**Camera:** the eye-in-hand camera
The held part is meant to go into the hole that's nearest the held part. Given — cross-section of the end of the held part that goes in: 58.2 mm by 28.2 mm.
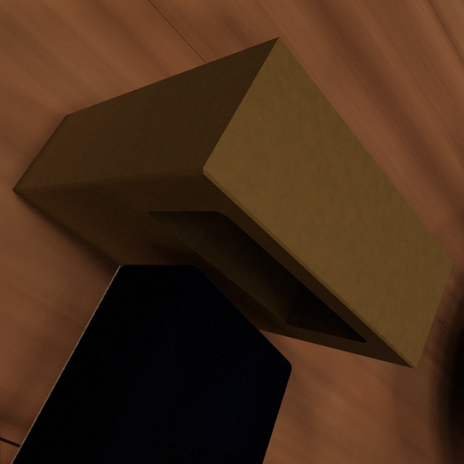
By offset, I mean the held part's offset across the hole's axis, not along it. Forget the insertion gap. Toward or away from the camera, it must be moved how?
Toward the camera
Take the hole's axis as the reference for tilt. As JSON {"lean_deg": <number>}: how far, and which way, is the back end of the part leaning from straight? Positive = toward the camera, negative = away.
{"lean_deg": 9}
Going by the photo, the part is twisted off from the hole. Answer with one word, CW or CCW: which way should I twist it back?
CCW
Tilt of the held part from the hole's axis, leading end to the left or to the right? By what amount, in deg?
left, 4 degrees
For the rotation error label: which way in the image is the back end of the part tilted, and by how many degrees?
Right, 4°
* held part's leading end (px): (214, 315)
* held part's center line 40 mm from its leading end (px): (157, 452)
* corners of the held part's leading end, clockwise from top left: (123, 259), (197, 261), (295, 363), (227, 353)
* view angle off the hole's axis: 74 degrees
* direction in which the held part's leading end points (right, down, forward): [0.35, -0.80, 0.48]
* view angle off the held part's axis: 70 degrees
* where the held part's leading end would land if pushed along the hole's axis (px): (226, 292)
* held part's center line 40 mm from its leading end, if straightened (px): (147, 447)
